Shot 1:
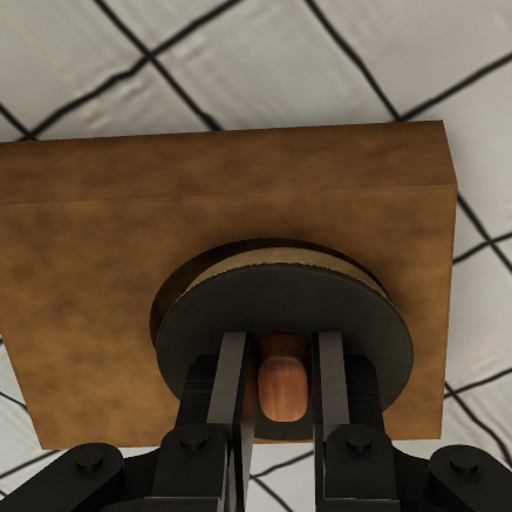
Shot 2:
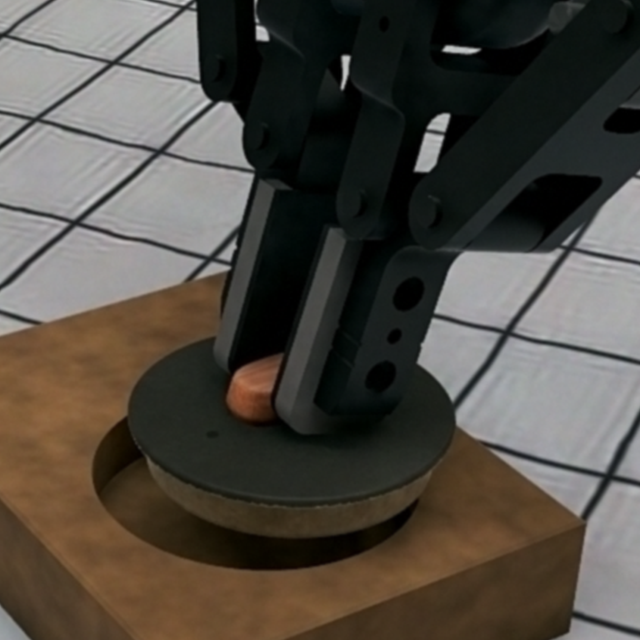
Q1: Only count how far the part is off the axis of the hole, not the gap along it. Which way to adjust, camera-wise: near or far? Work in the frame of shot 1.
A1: Far.

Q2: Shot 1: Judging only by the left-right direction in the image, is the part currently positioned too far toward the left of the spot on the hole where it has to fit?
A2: No

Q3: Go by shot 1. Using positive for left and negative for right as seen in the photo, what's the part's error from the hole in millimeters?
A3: -3.0 mm

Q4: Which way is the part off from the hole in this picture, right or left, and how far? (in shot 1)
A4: Right, 3.0 mm
